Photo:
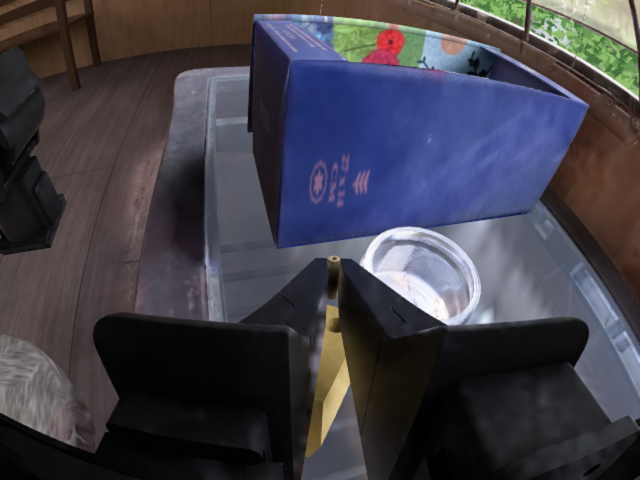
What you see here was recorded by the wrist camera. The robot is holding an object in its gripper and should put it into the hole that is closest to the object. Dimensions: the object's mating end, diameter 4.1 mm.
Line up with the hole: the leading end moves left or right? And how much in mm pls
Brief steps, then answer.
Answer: Leading end at (331, 296), hole at (336, 325)
Gap along the axis ≈ 18.2 mm
Pushed straight in, it lands at (329, 334)
Its miss has a component of 6.4 px left
Scale that way ≈ 2.57 px/mm
Offset = 6.4 / 2.57 = 2.5 mm
Answer: Right, 2.5 mm
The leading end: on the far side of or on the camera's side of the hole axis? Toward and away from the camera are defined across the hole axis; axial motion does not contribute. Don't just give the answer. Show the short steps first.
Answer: Leading end at (331, 296), hole at (336, 325)
Gap along the axis ≈ 18.2 mm
Pushed straight in, it lands at (329, 334)
Its miss has a component of 9.8 px towards the camera
Scale that way ≈ 1.7 px/mm
Offset = 9.8 / 1.7 = 5.8 mm
Answer: Camera's side
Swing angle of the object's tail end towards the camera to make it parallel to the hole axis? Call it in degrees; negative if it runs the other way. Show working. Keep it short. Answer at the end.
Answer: If it were straight, the object would be seen about 54° from end-on
It's seen about 53° from end-on
Its tail end leans 54 - 53 = 1° towards the camera, so its leading end points away from the camera
Answer: -1
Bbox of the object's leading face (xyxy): [325, 293, 337, 300]
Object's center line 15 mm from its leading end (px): (333, 259)
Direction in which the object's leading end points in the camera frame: [-0.04, 0.89, 0.46]
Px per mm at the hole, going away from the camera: 1.6
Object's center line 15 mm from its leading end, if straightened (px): (333, 259)
